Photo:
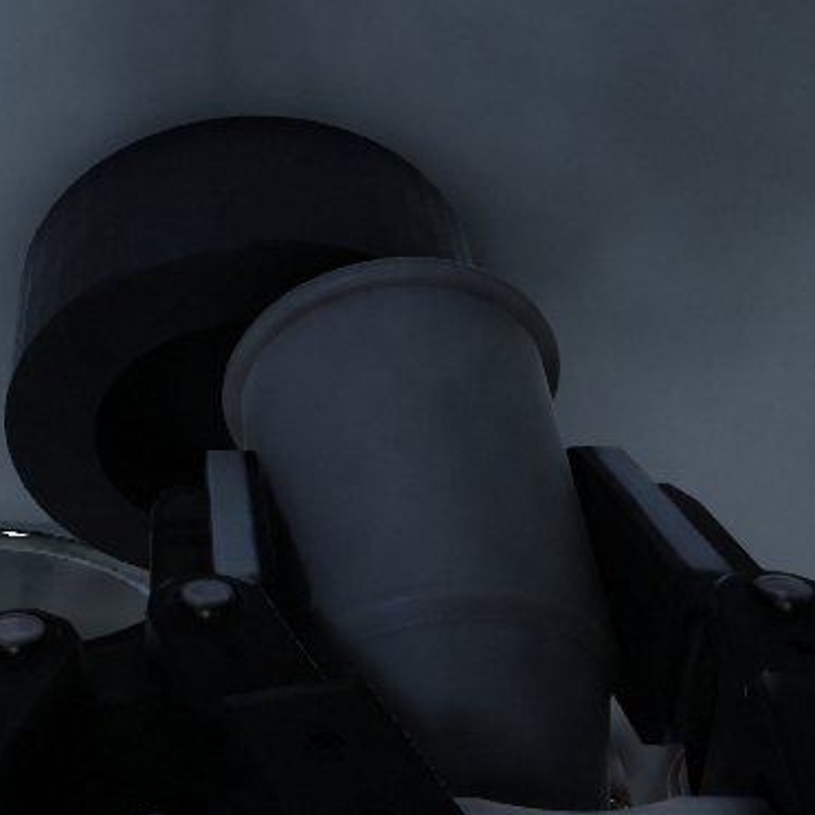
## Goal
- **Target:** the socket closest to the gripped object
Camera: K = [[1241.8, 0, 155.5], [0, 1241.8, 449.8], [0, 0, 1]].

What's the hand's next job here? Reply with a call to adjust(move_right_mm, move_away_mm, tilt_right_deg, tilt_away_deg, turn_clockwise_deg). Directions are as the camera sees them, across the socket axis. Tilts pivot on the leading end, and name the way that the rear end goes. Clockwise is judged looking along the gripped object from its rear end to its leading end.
adjust(-20.7, 17.1, -1, 0, 0)
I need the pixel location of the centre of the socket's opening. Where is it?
[252, 439]
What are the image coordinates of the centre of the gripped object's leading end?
[386, 380]
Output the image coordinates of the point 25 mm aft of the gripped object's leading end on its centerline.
[411, 516]
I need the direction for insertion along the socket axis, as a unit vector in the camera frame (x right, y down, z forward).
[0.01, -0.74, 0.67]
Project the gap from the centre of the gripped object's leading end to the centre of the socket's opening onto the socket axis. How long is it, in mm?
7 mm
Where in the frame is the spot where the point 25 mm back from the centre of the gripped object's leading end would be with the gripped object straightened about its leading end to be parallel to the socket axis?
[409, 517]
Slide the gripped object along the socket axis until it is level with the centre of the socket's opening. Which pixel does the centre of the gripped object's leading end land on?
[380, 345]
